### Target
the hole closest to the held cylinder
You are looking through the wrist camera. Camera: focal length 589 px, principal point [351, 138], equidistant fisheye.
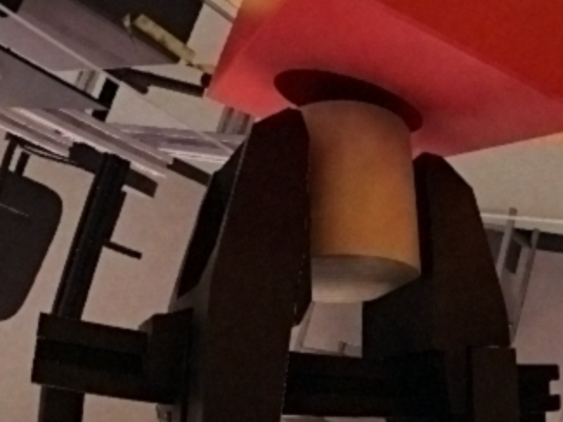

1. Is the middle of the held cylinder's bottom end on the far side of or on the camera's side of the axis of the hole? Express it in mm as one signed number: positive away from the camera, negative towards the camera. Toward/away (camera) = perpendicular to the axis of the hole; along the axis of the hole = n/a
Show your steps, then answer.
Leading end at [339, 139], hole at [347, 104]
Gap along the axis ≈ 6.7 mm
Pushed straight in, it lands at [348, 108]
Its miss has a component of 3.3 px away from the camera
Scale that way ≈ 1.55 px/mm
Offset = 3.3 / 1.55 = 2.1 mm
Answer: 2.1
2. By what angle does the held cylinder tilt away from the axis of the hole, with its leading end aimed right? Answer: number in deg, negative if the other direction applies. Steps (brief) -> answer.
Leading end at [339, 139]
20 mm back along its center line: [340, 232]
If it were straight, that would be at [310, 235]
The difference has a component of 27.2 px right
At about 5.34 px/mm, that's 27.2 / 5.34 = 5.1 mm
Its rear end leans asin(5.1 / 20) = 15° that way, so its leading end points left
Answer: -15
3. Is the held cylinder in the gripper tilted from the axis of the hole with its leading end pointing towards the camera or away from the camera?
Away
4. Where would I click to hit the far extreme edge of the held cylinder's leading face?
[334, 172]
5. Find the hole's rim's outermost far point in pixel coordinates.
[341, 125]
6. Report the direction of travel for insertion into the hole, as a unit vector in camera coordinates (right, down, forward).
[0.27, -0.93, 0.26]
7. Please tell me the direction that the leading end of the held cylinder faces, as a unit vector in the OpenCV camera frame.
[-0.02, -0.85, 0.52]
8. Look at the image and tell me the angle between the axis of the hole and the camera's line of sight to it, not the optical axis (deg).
72°
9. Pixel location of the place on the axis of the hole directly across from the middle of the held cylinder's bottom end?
[338, 135]
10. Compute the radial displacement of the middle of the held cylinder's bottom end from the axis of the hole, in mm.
2.2 mm
